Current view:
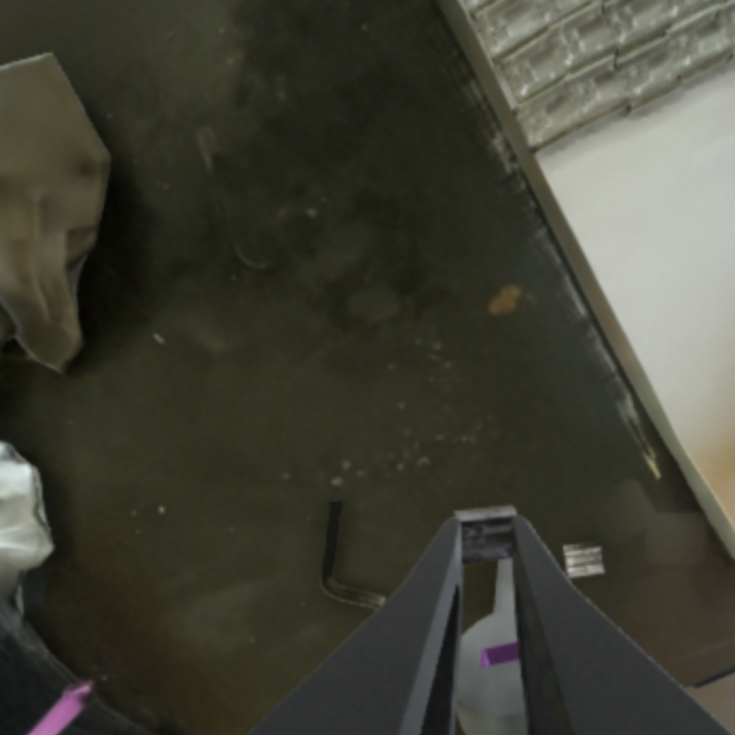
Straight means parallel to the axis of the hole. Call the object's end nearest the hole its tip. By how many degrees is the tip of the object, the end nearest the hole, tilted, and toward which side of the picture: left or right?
14° to the left

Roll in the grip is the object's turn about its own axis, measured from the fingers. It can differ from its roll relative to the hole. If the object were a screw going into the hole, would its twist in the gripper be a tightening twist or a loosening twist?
It would be a loosening twist of 11 degrees.

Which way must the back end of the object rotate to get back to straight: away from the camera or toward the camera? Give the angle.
Away from the camera, 4°

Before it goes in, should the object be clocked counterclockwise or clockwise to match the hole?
clockwise

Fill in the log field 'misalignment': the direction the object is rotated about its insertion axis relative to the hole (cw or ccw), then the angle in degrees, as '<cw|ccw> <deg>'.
ccw 12

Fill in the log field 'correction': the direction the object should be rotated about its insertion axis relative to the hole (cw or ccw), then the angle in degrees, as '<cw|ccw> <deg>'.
cw 12
